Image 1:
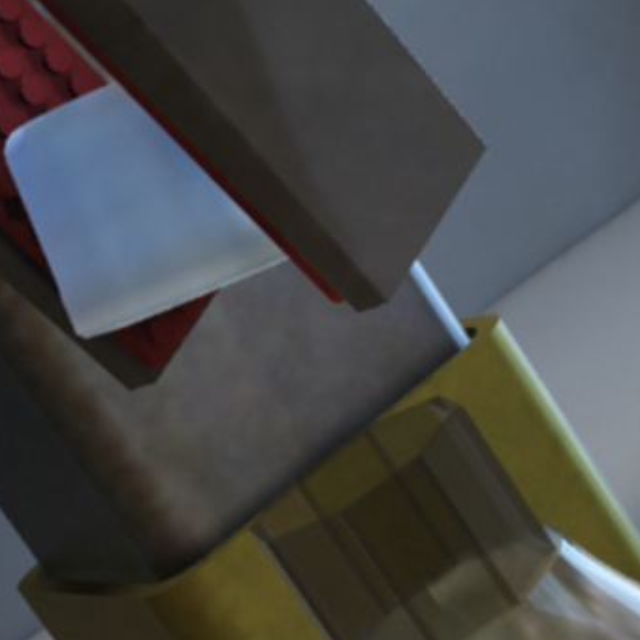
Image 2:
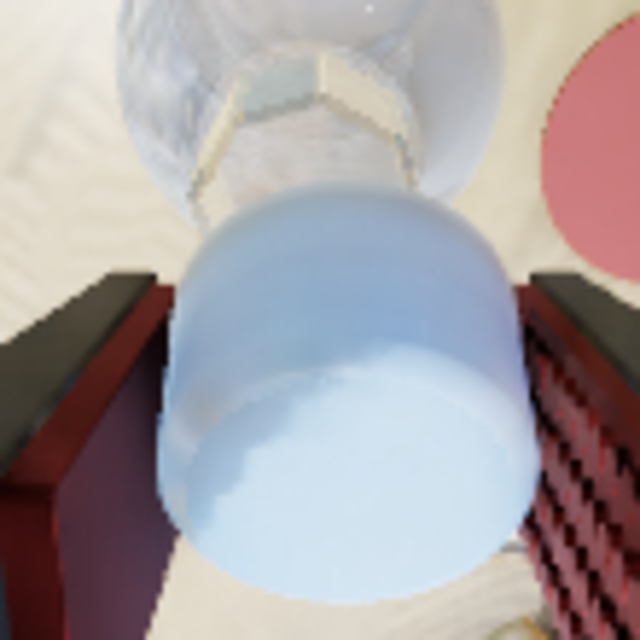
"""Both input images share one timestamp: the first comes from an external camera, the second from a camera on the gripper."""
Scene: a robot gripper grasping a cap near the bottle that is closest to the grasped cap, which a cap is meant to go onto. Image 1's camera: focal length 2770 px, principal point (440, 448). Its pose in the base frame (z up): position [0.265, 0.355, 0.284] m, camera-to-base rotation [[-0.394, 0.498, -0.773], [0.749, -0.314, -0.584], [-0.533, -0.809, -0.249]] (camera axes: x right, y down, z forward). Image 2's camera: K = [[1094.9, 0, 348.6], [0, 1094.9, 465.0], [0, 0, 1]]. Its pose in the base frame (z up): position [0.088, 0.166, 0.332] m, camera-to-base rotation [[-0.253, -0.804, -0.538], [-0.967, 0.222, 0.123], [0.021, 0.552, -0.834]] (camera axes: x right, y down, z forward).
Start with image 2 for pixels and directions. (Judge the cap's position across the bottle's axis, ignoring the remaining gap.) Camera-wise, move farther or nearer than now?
Nearer
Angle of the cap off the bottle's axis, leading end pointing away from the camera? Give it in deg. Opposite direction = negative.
-13
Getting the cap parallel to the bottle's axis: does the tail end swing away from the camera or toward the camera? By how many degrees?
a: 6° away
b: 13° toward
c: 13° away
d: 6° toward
b
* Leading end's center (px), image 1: (223, 283)
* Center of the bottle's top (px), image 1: (354, 468)
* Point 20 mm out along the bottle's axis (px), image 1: (248, 310)
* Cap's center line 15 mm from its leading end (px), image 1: (166, 148)
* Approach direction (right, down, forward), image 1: [0.53, 0.81, 0.25]
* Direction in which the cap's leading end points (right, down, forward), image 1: [0.38, 0.92, 0.11]
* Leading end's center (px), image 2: (344, 321)
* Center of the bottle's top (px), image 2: (307, 213)
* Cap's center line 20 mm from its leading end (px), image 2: (348, 477)
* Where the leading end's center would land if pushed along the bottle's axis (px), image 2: (341, 230)
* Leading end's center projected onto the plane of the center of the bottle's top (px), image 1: (344, 463)
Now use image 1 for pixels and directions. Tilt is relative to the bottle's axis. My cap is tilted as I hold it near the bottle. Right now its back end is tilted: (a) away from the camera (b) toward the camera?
a
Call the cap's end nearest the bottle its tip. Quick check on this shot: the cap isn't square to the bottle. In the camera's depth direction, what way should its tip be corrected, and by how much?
Away from the camera, 8°
